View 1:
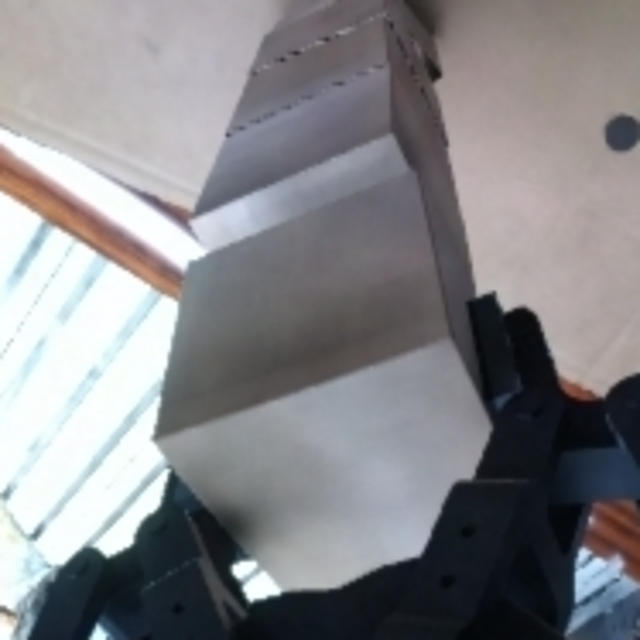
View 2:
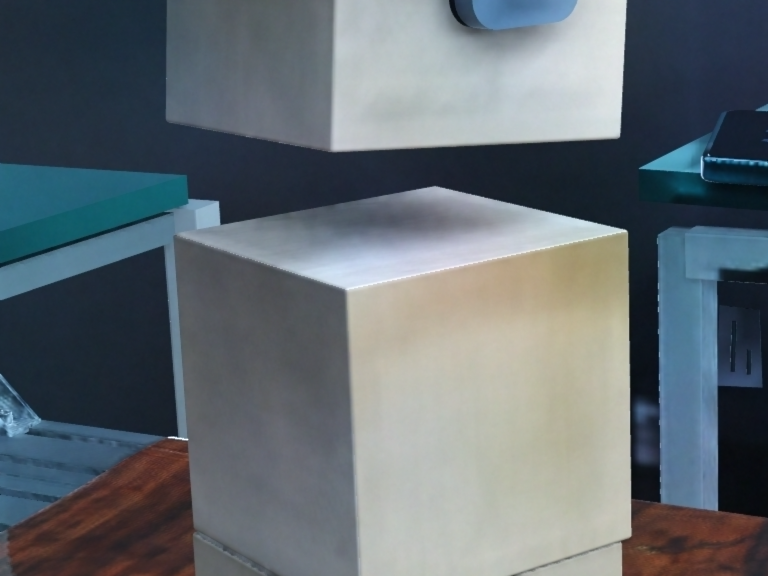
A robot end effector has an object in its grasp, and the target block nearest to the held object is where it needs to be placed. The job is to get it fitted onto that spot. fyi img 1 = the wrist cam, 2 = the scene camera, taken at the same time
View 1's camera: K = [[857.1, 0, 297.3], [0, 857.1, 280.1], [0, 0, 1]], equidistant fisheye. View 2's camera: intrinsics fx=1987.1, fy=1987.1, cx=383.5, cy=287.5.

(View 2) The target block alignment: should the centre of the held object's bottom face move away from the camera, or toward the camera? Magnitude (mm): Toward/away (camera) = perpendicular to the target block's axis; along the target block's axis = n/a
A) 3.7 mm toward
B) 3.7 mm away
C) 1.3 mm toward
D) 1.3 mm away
A

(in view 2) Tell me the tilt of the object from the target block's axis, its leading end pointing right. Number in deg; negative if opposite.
-4

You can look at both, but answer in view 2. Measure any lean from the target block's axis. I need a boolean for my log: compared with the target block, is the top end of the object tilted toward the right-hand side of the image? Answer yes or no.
yes

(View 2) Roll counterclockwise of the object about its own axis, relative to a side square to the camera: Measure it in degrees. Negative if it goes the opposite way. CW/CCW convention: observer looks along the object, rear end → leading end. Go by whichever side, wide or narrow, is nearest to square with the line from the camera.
33

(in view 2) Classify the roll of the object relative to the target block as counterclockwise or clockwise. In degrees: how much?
Clockwise, 1°

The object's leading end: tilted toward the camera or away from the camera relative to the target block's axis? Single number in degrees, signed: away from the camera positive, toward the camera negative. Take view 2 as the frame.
-4
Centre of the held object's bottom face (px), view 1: (350, 309)
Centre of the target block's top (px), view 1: (338, 272)
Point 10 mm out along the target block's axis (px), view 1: (337, 292)
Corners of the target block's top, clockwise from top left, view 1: (185, 220), (394, 130), (483, 321), (291, 390)
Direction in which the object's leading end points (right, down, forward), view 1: [0.01, -0.58, 0.81]
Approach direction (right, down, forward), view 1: [0.08, -0.52, 0.85]
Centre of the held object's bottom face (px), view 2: (387, 130)
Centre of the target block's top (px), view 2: (395, 231)
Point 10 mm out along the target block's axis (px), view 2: (393, 177)
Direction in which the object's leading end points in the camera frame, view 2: [-0.02, 0.99, 0.17]
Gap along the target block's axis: 18.0 mm
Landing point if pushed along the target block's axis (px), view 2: (392, 227)
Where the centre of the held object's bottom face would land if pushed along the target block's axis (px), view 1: (352, 272)
